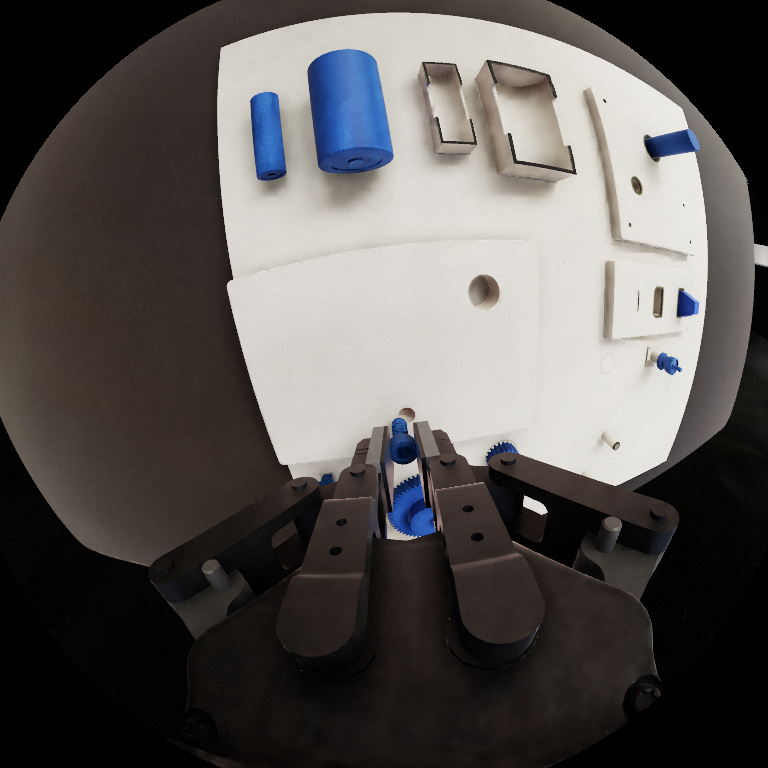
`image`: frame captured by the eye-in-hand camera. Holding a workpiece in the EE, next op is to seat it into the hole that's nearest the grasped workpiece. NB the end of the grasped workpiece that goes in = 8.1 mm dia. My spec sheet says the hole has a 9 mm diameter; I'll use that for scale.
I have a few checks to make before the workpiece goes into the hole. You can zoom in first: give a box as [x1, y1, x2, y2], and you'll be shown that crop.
[340, 380, 440, 480]
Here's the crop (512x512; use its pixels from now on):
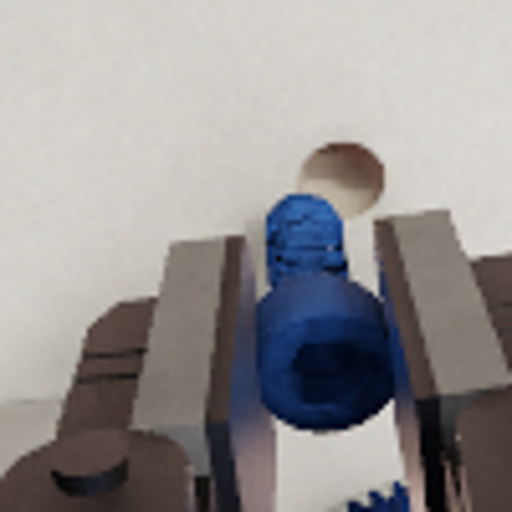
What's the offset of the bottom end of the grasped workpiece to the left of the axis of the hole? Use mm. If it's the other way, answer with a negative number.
4.7
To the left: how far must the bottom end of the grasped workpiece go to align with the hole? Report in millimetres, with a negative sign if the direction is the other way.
-4.7
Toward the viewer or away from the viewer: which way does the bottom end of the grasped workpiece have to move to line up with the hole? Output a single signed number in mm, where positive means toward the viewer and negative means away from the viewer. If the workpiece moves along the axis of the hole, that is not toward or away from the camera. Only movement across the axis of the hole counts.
3.2
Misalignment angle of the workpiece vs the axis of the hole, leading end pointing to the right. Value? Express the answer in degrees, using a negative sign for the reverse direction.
1
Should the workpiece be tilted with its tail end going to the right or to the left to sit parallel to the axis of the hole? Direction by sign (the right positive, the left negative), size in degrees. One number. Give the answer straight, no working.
1
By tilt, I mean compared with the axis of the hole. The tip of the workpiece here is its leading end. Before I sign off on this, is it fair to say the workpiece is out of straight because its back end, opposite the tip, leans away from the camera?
No
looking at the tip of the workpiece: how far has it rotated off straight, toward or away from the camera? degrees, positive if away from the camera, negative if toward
+4°
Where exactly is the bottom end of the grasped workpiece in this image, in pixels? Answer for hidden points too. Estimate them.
(303, 226)
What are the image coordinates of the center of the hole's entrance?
(340, 183)
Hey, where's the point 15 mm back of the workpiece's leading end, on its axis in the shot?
(315, 301)
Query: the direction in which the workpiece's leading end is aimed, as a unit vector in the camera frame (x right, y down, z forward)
[-0.03, -0.33, 0.94]
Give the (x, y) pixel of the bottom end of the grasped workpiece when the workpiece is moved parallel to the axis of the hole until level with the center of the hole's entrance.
(301, 219)
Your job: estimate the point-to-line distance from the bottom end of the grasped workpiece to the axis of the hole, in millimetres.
5.7
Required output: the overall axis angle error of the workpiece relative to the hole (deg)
4
